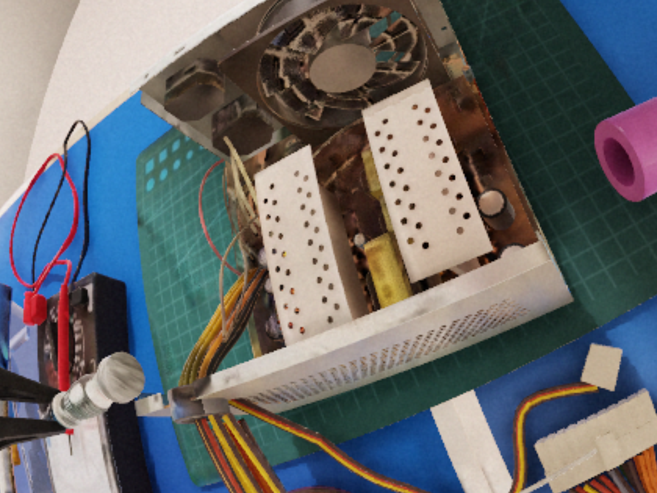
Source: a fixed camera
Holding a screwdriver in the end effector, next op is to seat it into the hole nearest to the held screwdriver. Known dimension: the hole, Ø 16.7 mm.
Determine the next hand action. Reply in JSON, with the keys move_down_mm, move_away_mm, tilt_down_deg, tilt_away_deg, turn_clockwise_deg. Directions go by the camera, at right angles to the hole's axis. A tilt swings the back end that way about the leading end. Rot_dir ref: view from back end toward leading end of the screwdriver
{"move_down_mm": 4.5, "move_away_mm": 0.2, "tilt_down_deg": -2, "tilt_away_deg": -24, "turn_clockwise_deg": 0}

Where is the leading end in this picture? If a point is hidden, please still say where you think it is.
(126,374)

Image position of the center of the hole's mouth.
(618,162)

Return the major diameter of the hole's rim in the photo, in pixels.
54

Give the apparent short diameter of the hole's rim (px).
23

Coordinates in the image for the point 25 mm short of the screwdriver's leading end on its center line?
(103,388)

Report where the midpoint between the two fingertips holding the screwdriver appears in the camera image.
(64,412)

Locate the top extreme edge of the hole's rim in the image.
(606,137)

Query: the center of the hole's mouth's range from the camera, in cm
14.6 cm

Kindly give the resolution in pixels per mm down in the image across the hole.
3.2

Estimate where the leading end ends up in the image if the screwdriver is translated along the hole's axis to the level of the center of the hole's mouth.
(612,149)
